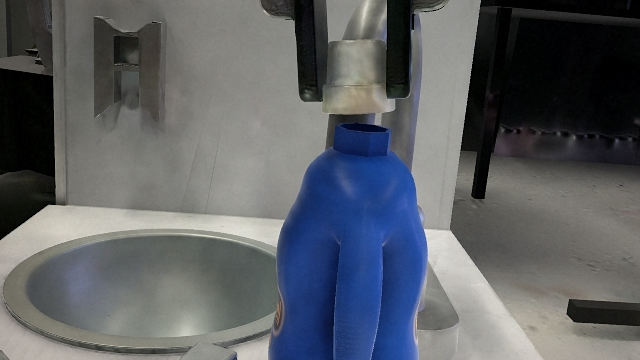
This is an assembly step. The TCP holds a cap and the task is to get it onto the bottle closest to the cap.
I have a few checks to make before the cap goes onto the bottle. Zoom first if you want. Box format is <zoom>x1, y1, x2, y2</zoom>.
<zoom>300, 10, 460, 170</zoom>
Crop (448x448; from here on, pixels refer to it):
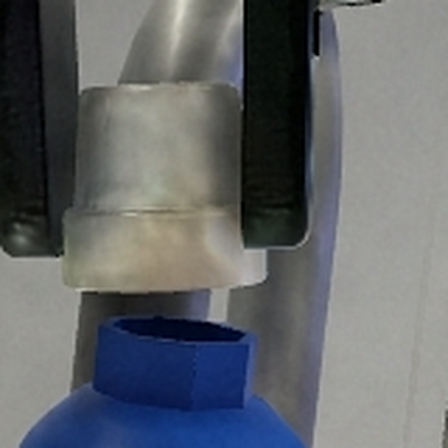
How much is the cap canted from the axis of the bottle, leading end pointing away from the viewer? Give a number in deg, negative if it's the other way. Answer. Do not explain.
-1
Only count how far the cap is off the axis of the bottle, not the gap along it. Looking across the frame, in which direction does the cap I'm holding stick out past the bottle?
To the left.
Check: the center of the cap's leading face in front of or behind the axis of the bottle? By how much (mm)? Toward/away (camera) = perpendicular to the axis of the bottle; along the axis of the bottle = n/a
Unclear from this view: probably between 4 mm in front and 6 mm behind. A closer look or another angle would help.
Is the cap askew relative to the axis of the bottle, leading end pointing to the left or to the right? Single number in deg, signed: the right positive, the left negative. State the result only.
6
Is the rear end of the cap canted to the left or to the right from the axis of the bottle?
Left
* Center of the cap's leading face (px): (163, 283)
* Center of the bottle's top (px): (178, 328)
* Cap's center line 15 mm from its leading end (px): (161, 158)
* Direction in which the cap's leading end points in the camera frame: [0.03, 0.98, 0.21]
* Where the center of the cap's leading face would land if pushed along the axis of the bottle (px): (159, 326)
